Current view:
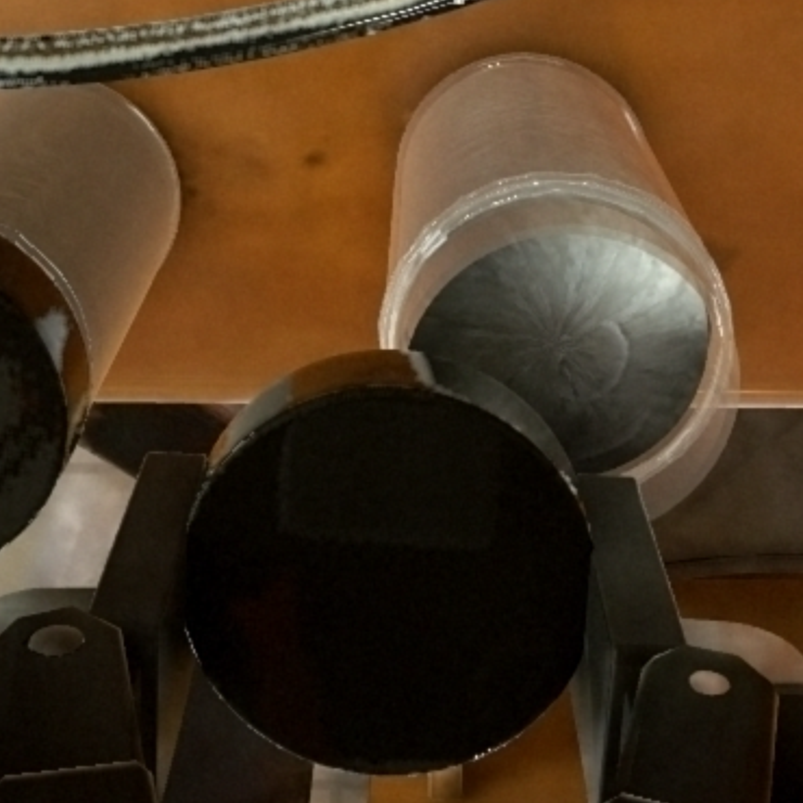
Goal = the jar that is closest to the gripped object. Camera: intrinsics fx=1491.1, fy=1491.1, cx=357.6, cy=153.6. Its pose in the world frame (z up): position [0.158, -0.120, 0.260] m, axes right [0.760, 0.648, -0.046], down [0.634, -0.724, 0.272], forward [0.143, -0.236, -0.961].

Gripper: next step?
Swing the gripped object's back end 5° away from the camera, pivoting on its leading end. Move the gripped object 0.0212 m right and 0.0123 m towards the camera. Then slide it straight on.
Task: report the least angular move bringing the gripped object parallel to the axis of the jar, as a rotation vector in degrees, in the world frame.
[4, 3, 0]
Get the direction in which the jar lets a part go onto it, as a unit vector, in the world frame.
[0.00, 0.00, -1.00]
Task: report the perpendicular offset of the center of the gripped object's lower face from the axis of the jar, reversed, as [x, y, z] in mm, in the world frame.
[6.2, 23.7, 0.0]
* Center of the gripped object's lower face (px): (388, 536)
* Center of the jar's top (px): (565, 388)
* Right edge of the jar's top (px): (742, 378)
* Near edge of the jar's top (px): (557, 223)
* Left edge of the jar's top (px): (391, 398)
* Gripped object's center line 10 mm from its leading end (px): (386, 577)
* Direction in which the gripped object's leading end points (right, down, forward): [0.04, -0.19, 0.98]
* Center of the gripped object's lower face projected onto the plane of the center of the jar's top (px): (390, 493)
